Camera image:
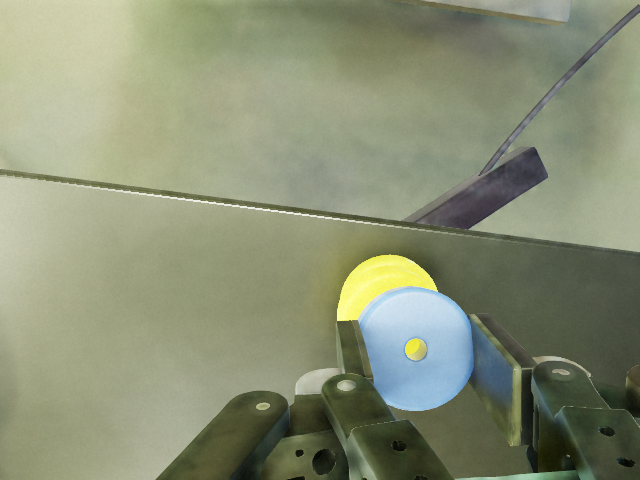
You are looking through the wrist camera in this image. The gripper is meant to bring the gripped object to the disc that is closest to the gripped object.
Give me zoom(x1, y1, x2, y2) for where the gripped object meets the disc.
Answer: zoom(290, 210, 500, 420)
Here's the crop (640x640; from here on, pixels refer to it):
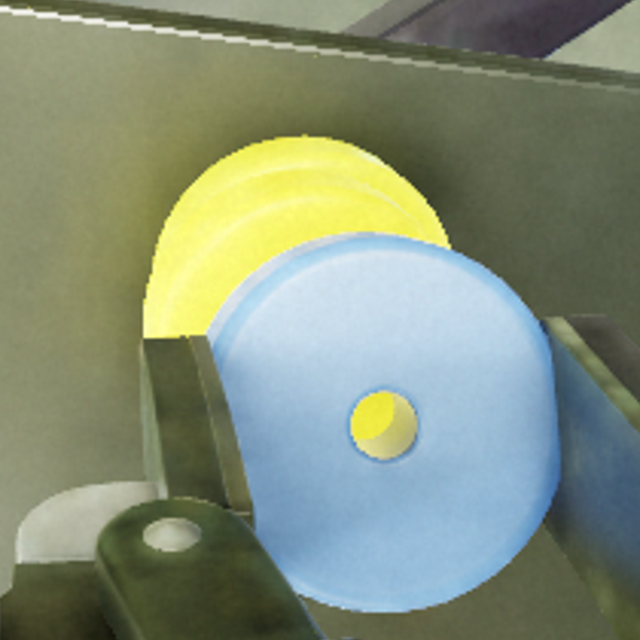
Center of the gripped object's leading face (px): [363, 408]
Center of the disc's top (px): [313, 343]
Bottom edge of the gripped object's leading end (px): [365, 586]
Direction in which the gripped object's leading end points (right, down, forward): [-0.04, 0.03, 1.00]
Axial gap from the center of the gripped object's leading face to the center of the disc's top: 19 mm
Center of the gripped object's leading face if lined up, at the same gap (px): [359, 409]
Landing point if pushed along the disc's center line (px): [316, 343]

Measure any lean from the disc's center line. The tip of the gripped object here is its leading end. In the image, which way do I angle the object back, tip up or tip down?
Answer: Tip up

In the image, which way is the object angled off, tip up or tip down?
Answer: Tip down
